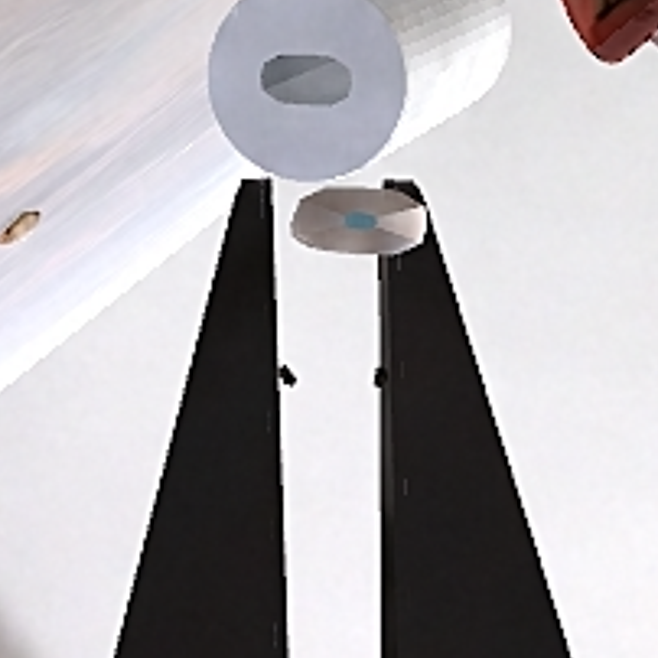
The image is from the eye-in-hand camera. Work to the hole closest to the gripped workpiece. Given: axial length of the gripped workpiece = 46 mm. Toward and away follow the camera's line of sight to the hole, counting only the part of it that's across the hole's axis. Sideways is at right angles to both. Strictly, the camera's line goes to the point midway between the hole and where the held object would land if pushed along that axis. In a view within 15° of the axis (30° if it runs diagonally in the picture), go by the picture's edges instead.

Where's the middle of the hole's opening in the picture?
[305, 79]
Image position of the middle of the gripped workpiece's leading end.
[335, 228]
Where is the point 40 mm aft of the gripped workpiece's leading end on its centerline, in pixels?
[353, 218]
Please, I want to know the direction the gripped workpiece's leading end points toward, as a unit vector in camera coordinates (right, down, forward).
[-0.04, 0.05, 1.00]
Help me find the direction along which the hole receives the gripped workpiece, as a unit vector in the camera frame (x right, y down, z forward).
[0.23, -0.13, 0.97]
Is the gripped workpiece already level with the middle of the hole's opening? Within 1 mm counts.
No
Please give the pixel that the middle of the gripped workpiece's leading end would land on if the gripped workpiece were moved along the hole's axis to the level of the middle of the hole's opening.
[432, 163]
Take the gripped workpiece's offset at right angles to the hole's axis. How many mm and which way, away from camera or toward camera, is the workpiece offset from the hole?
4.5 mm toward the camera.
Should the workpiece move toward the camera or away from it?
away
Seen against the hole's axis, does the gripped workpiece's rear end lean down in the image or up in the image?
Up
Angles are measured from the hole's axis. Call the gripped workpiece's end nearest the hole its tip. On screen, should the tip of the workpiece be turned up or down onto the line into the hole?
up
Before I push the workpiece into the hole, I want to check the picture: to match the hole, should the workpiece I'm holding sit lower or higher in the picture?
higher
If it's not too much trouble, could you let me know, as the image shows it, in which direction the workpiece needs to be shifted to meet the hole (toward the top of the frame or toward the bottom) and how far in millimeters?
Toward the top of the frame, 7.9 mm
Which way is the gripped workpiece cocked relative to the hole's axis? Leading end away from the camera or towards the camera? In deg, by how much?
Away, 19°
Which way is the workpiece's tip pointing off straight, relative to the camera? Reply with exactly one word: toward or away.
away
